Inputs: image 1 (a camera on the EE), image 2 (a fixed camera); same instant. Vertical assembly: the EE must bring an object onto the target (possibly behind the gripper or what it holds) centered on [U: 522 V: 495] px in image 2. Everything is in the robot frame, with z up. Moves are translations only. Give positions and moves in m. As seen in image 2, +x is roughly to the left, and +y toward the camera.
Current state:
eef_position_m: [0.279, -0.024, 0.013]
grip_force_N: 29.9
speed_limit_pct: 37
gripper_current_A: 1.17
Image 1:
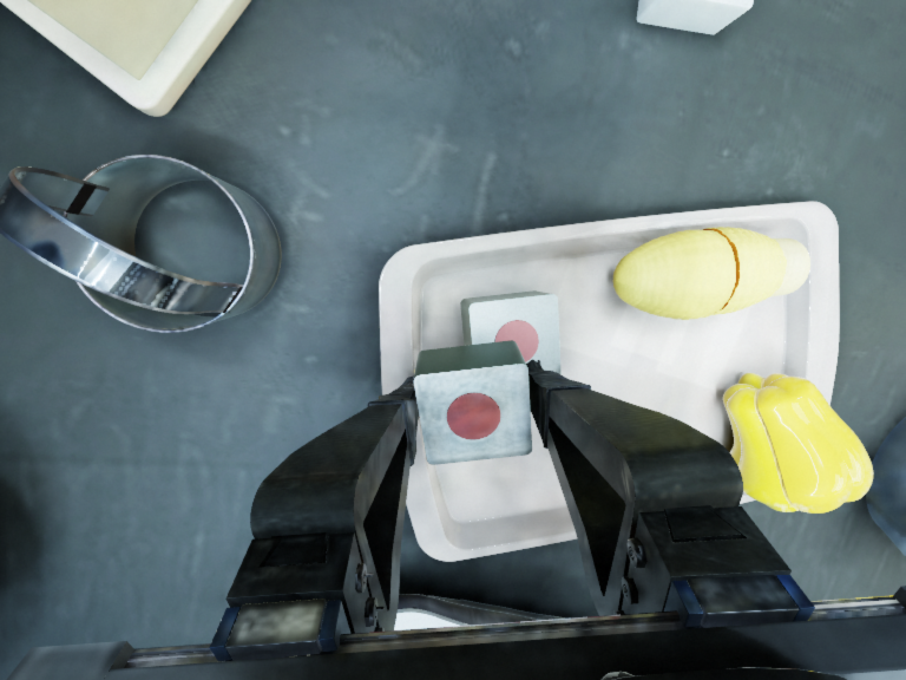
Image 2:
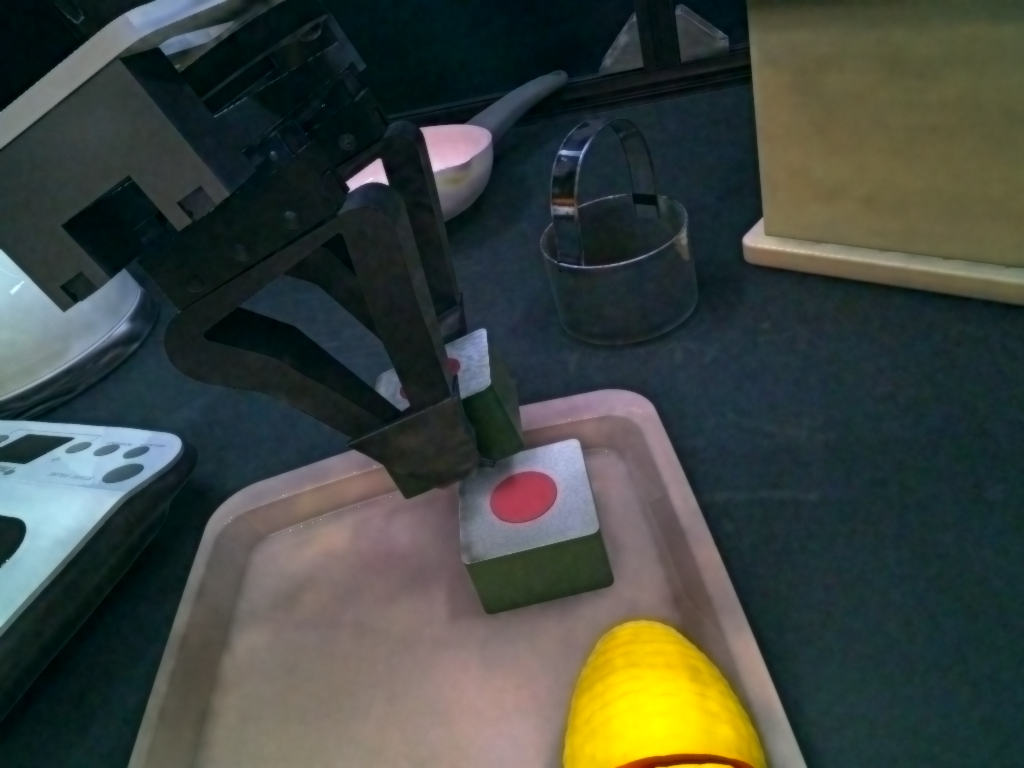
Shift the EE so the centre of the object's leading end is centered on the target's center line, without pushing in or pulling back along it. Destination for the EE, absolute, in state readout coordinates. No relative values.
[0.266, -0.002, 0.013]
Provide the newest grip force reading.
29.9 N
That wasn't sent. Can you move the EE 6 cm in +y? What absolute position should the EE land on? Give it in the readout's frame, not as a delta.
[0.279, 0.036, 0.013]
